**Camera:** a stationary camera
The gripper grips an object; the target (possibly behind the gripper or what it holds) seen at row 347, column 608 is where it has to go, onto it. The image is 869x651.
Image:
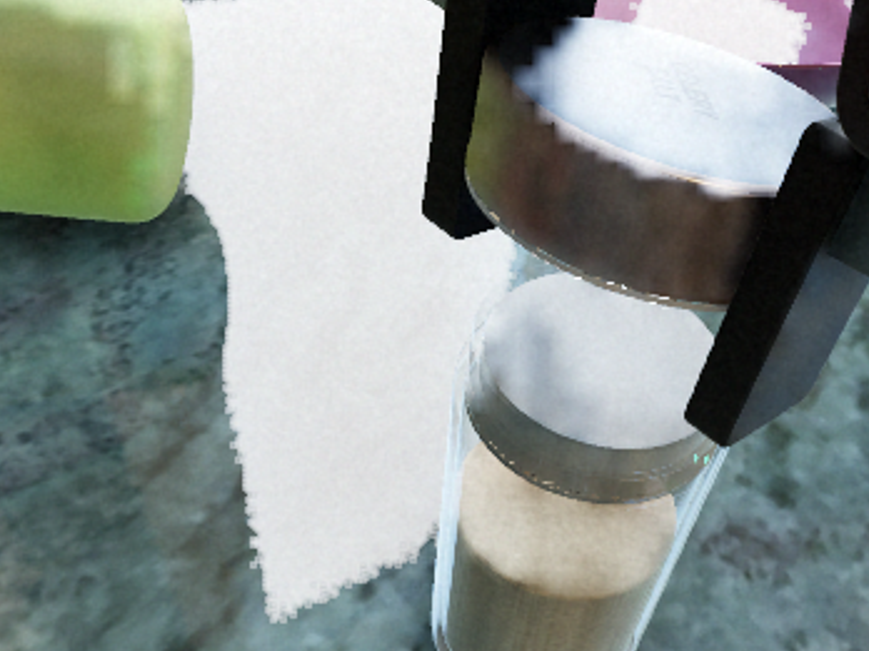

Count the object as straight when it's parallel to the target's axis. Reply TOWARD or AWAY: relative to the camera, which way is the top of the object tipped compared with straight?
AWAY

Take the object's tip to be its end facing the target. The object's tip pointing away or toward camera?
toward

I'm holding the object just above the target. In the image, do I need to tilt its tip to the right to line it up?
Yes

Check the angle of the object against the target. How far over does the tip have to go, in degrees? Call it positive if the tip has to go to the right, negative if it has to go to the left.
+3°

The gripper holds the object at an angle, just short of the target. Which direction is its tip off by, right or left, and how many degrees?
Left, 3 degrees
